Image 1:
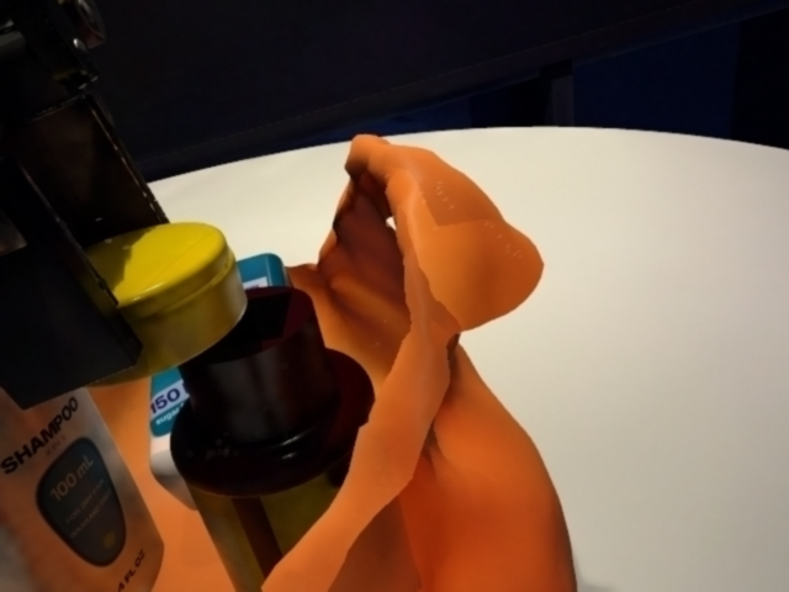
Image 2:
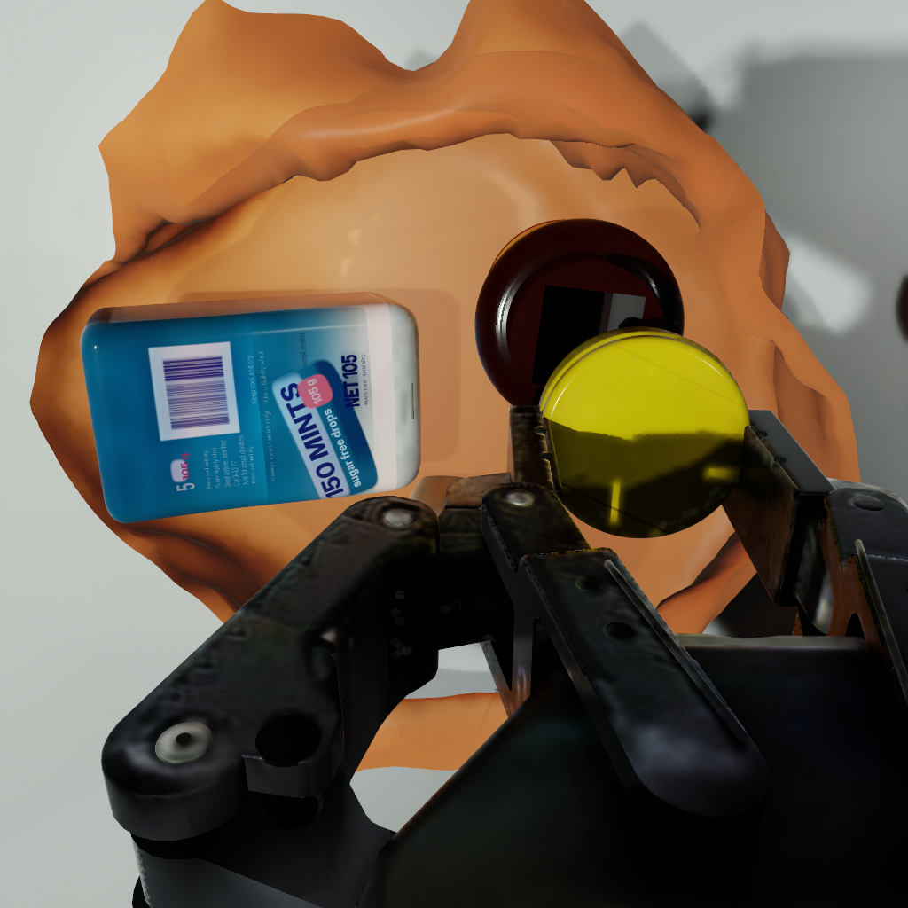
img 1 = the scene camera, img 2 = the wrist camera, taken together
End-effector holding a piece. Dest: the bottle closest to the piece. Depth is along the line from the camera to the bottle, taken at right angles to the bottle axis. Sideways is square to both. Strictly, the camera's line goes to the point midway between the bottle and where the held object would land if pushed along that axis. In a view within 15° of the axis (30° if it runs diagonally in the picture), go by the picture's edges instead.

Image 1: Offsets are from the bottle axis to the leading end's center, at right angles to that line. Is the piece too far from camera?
No

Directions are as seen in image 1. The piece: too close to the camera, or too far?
Too close
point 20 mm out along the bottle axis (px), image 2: (597, 355)

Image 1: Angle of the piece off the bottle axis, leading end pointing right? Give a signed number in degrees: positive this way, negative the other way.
1
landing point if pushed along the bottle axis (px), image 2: (628, 414)
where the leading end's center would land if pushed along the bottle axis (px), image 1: (165, 360)
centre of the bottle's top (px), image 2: (587, 340)
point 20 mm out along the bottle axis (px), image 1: (214, 240)
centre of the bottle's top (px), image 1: (242, 321)
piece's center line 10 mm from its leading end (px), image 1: (131, 284)
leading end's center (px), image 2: (634, 423)
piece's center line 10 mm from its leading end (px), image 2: (641, 436)
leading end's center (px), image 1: (151, 327)

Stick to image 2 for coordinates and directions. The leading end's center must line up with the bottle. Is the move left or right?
left

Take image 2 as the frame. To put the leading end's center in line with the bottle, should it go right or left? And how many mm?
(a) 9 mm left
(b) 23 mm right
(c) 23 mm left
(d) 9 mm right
a
